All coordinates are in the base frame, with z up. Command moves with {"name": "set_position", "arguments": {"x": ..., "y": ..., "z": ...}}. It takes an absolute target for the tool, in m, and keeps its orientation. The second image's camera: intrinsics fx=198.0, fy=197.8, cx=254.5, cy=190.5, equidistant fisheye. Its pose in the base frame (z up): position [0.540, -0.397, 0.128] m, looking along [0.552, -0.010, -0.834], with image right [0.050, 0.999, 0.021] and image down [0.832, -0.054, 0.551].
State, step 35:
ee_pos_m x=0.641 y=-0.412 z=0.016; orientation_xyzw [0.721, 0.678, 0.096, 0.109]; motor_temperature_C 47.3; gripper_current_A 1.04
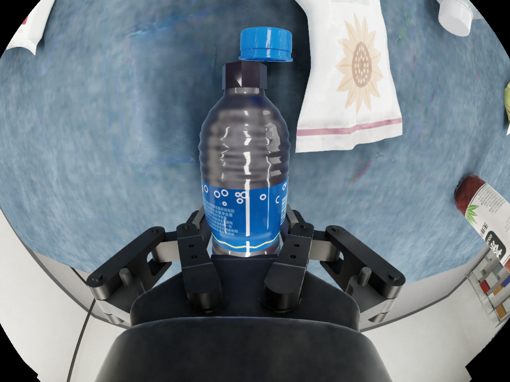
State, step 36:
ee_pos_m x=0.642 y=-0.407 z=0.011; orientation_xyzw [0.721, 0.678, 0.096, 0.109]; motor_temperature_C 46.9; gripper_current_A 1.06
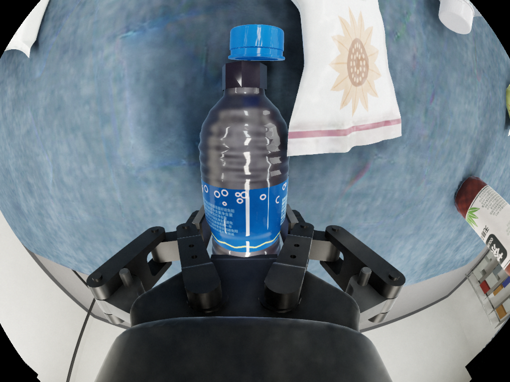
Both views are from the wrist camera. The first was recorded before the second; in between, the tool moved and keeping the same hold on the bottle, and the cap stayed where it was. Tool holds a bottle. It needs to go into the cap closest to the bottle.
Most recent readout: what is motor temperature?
46.9 C
